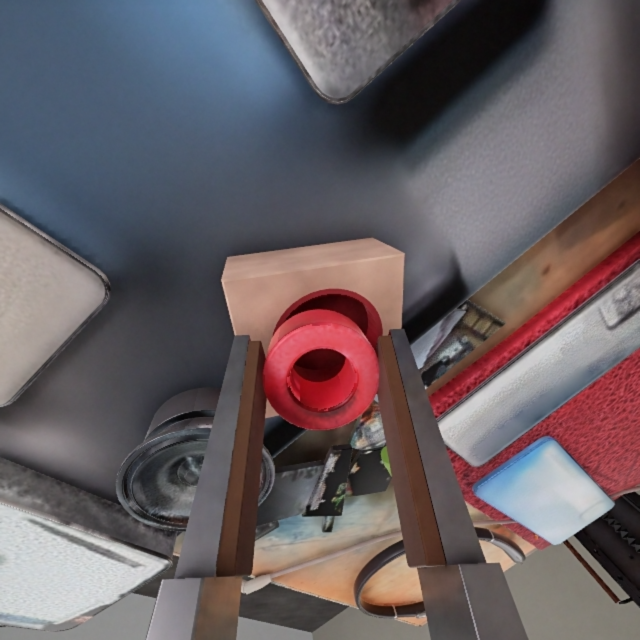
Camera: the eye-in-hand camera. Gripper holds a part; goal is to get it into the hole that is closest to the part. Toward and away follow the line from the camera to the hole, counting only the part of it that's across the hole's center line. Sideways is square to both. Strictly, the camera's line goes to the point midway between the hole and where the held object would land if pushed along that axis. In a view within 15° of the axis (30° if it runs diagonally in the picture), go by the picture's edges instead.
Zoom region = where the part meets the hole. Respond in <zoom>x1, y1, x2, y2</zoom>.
<zoom>190, 240, 440, 490</zoom>
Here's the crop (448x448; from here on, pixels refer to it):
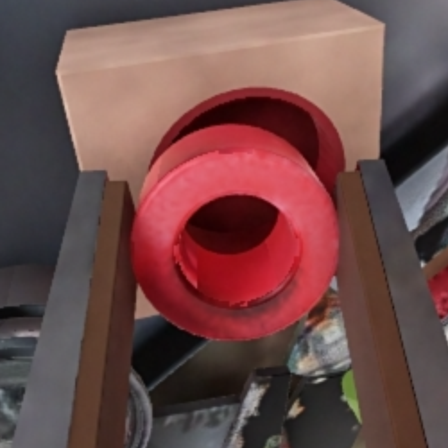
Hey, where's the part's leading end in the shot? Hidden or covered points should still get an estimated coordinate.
(230,210)
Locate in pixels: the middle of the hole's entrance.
(249,183)
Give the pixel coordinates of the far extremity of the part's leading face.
(261,283)
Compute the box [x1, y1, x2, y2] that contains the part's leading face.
[139, 123, 318, 289]
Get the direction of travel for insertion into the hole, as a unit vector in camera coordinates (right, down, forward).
[-0.21, -0.42, 0.88]
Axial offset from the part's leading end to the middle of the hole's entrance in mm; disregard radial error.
7.0 mm
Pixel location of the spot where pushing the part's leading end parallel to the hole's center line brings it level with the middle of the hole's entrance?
(222,189)
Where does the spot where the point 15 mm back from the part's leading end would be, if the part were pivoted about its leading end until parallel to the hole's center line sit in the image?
(251,264)
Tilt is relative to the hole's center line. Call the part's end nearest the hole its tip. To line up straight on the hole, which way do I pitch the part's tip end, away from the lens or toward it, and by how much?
Toward the lens, 12°
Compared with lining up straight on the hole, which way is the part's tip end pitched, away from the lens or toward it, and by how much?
Away from the lens, 12°
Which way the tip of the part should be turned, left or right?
It should be turned to the left.
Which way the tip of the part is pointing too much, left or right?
It points too much to the right.
